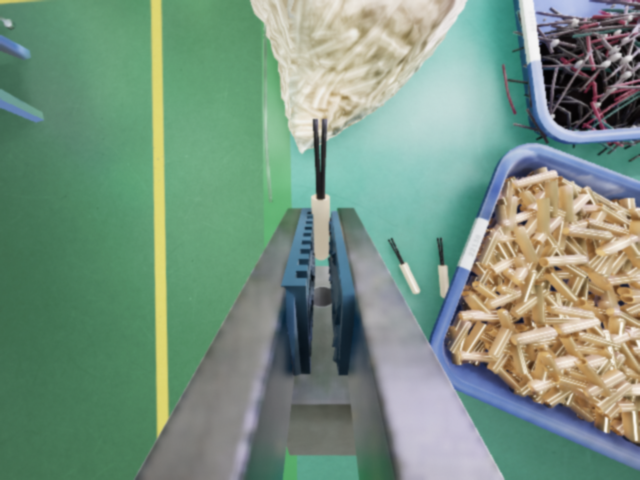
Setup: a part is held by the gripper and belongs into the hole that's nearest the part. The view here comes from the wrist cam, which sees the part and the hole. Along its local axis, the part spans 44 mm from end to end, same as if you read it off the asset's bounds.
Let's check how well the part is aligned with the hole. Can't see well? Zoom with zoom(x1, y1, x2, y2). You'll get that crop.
zoom(230, 150, 400, 320)
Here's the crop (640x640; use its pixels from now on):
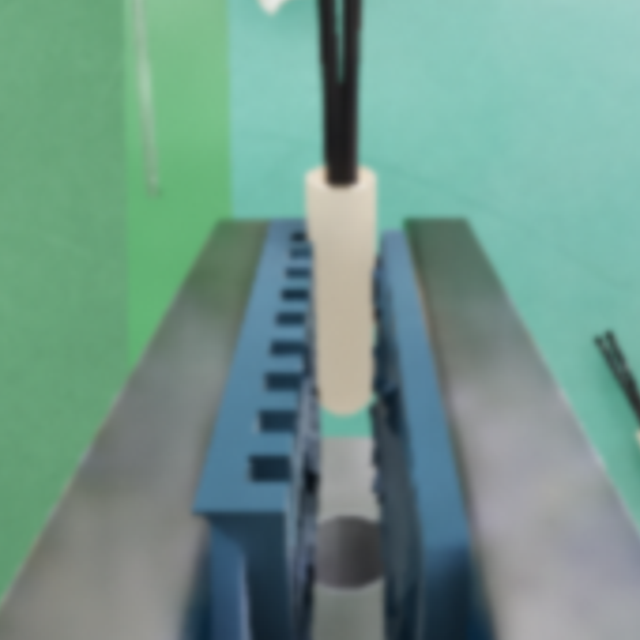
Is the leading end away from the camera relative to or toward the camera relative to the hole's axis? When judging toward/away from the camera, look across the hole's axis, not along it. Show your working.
Leading end at [343, 403], hole at [347, 550]
Gap along the axis ≈ 23.2 mm
Pushed straight in, it lands at [349, 569]
Its miss has a component of 19.1 px toward the camera
Scale that way ≈ 6.68 px/mm
Offset = 19.1 / 6.68 = 2.9 mm
Answer: Toward
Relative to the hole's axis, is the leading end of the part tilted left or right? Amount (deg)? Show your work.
Leading end at [343, 403]
30 mm back along its center line: [340, 89]
If it were straight, that would be at [332, 87]
The difference has a component of 7.9 px right
At about 13.02 px/mm, that's 7.9 / 13.02 = 0.6 mm
Its tail end leans asin(0.6 / 30) = 1° that way, so its leading end points left
Answer: Left, 1 degree
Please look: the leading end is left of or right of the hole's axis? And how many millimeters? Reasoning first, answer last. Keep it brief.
Leading end at [343, 403], hole at [347, 550]
Gap along the axis ≈ 23.2 mm
Pushed straight in, it lands at [349, 569]
Its miss has a component of 1.2 px right
Scale that way ≈ 8.71 px/mm
Offset = 1.2 / 8.71 = 0.1 mm
Answer: Right, 0.1 mm
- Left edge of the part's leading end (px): [314, 403]
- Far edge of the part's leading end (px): [342, 386]
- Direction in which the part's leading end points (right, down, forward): [0.01, 0.85, 0.53]
